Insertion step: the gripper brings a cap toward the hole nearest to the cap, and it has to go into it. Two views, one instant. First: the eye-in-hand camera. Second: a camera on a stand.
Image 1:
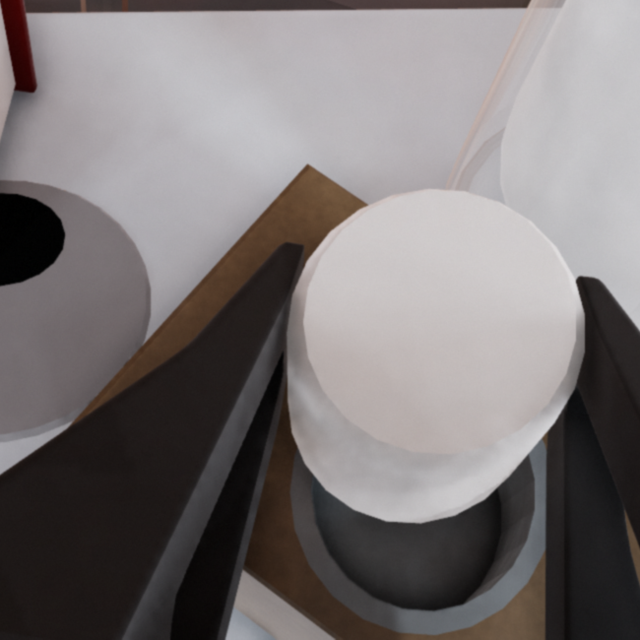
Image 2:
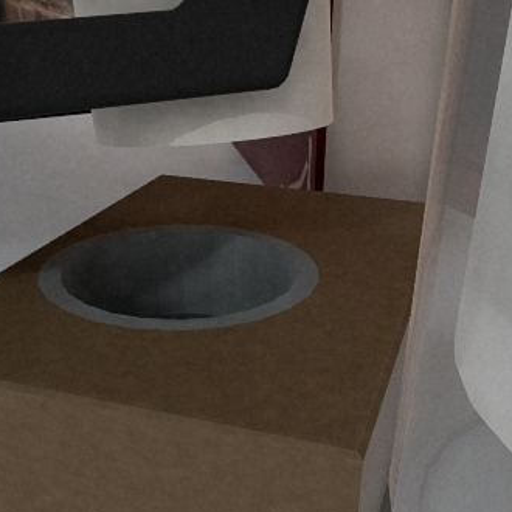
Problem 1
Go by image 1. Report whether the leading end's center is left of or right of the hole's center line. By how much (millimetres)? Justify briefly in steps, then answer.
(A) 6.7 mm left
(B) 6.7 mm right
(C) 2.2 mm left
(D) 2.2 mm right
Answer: Leading end at (413, 391), hole at (425, 485)
Gap along the axis ≈ 20.3 mm
Pushed straight in, it lands at (384, 435)
Its miss has a component of 40.5 px left
Scale that way ≈ 6.04 px/mm
Offset = 40.5 / 6.04 = 6.7 mm
=> A
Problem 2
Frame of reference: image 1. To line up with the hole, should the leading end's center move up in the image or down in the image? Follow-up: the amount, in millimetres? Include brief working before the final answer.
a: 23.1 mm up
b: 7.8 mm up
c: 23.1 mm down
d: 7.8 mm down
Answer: Leading end at (413, 391), hole at (425, 485)
Gap along the axis ≈ 20.3 mm
Pushed straight in, it lands at (384, 435)
Its miss has a component of 47.3 px up in the image
Scale that way ≈ 6.07 px/mm
Offset = 47.3 / 6.07 = 7.8 mm
=> d
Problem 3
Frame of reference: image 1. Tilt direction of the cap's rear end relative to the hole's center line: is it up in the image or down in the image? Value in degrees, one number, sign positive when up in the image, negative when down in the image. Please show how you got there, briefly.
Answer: Leading end at (413, 391)
20 mm back along its center line: (430, 343)
If it were straight, that would be at (450, 335)
The difference has a component of 8.8 px down in the image
At about 7.25 px/mm, that's 8.8 / 7.25 = 1.2 mm
Its rear end leans asin(1.2 / 20) = 3° that way, so its leading end points up in the image
=> -3
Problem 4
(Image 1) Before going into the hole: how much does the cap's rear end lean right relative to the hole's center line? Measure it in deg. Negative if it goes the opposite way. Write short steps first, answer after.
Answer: Leading end at (413, 391)
20 mm back along its center line: (430, 343)
If it were straight, that would be at (450, 335)
The difference has a component of 20.1 px left
At about 7.66 px/mm, that's 20.1 / 7.66 = 2.6 mm
Its rear end leans asin(2.6 / 20) = 7° that way, so its leading end points right
=> -7
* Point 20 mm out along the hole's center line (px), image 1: (460, 447)
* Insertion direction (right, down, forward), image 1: [-0.19, 0.48, 0.85]
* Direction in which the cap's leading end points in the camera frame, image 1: [-0.06, 0.44, 0.90]
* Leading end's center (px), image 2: (214, 129)
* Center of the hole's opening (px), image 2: (180, 268)
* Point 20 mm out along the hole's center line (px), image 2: (172, 144)
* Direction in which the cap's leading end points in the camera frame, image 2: [0.08, 0.90, 0.43]
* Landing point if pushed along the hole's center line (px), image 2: (218, 249)
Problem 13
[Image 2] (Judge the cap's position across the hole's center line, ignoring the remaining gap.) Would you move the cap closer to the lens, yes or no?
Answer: Yes
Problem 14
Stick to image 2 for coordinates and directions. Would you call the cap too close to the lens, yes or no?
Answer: No
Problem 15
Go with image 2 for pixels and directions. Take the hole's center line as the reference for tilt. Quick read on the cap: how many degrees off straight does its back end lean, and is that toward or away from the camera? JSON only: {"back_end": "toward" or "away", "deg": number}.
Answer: {"back_end": "away", "deg": 7}
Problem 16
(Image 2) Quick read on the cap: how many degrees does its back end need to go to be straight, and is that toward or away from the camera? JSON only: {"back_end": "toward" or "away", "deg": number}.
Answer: {"back_end": "toward", "deg": 7}
